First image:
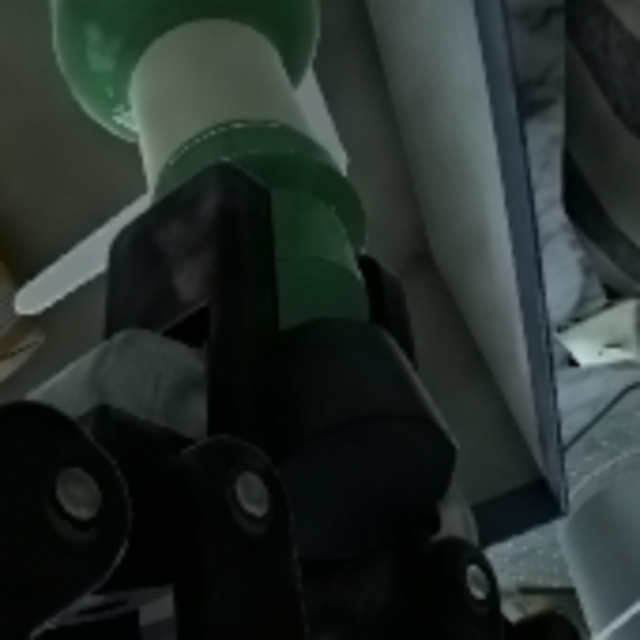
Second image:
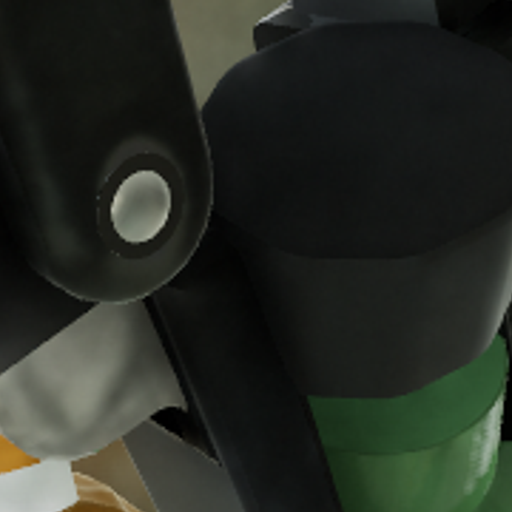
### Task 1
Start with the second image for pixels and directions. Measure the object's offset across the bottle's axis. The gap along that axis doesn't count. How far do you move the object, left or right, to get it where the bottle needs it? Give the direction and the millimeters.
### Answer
2 mm right

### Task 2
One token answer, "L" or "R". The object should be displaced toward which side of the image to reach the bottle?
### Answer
R

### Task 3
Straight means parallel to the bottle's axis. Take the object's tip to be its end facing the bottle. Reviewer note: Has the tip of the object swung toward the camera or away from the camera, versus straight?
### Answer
The tip has swung 4° away from the camera.

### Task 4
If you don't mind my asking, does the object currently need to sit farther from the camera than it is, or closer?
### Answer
farther

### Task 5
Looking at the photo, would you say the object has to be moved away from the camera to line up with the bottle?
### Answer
Yes

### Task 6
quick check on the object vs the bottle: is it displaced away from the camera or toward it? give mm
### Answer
toward the camera, 1 mm
